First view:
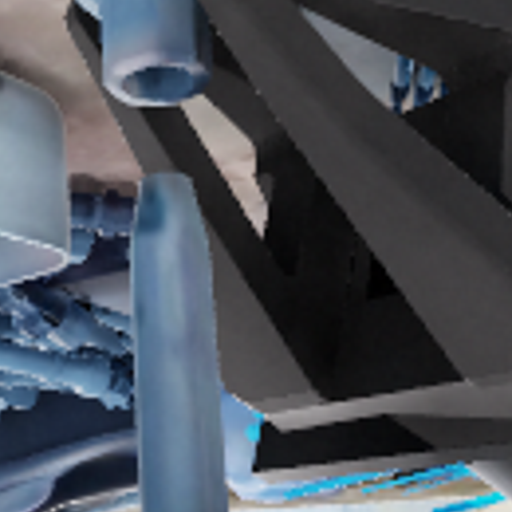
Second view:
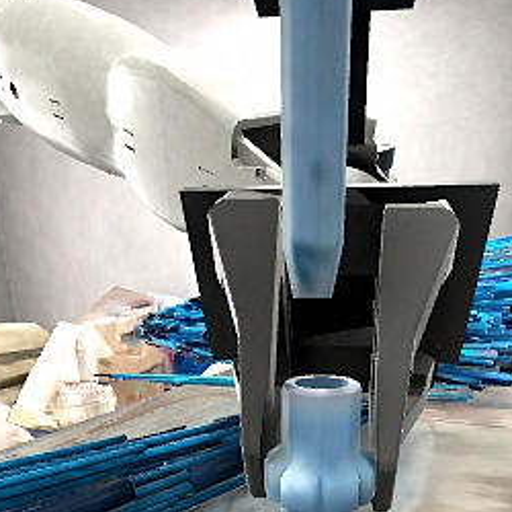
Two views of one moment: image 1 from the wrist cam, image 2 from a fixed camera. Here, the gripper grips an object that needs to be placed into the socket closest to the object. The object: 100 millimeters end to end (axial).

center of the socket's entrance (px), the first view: (158, 83)
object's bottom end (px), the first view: (164, 181)
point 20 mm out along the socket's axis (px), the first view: (167, 218)
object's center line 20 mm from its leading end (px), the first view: (173, 329)
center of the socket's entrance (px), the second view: (321, 382)
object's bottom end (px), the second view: (312, 297)
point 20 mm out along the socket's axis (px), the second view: (322, 271)
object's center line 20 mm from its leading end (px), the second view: (314, 170)
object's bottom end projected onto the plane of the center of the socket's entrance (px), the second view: (312, 384)
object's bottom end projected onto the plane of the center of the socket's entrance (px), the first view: (158, 75)
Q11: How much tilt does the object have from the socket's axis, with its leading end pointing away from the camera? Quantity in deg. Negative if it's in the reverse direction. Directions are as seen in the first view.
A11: -1
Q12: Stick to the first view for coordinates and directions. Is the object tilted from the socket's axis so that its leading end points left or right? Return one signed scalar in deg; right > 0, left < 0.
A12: 0
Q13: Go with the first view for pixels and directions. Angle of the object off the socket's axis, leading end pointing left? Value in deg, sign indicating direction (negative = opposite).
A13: 0
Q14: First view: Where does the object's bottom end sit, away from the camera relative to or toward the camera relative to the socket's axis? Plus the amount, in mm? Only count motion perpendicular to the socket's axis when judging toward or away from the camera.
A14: 2 mm toward
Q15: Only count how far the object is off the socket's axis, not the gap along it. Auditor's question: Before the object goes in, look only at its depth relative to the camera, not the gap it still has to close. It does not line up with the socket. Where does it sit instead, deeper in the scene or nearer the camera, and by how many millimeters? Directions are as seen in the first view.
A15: Nearer the camera, 2 mm
